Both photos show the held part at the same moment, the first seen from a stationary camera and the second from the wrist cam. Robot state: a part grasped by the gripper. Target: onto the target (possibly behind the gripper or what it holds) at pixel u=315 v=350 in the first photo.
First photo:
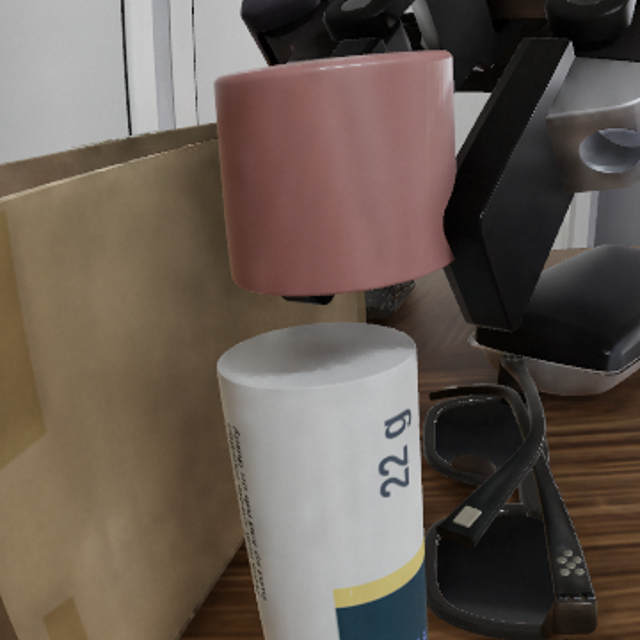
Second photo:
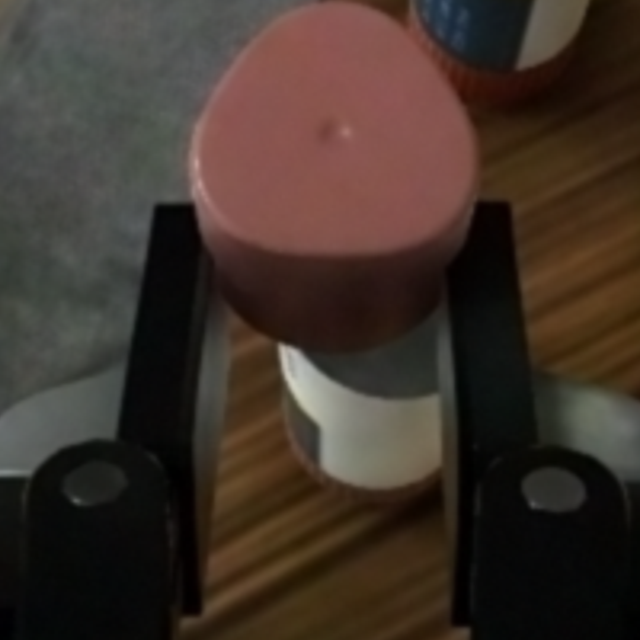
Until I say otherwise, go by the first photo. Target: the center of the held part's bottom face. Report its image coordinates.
(345, 259)
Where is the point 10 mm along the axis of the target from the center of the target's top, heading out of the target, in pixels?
(309, 278)
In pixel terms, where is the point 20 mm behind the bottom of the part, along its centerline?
(328, 97)
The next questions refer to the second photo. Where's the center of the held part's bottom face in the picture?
(332, 227)
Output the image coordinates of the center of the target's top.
(395, 278)
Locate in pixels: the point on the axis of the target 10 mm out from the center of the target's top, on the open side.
(399, 254)
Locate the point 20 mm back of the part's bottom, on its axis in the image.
(334, 151)
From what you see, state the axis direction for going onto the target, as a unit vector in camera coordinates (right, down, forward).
[0.04, 0.37, 0.93]
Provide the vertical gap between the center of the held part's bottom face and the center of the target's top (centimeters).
1.3 cm
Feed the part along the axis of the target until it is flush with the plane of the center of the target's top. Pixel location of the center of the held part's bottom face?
(331, 260)
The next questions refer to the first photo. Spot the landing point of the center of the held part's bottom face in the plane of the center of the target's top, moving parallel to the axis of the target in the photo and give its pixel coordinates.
(352, 361)
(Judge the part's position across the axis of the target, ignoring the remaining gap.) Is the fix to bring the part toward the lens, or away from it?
Away from the lens, 6 mm.
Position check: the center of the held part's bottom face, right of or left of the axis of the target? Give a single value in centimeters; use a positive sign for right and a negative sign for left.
0.5
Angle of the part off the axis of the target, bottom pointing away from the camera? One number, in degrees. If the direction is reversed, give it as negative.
4
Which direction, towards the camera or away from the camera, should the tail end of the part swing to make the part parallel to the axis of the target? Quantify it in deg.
away, 4°
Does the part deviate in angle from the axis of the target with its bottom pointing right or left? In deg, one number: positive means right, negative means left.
3
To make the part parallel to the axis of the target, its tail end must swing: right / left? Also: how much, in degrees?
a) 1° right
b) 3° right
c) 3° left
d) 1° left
b
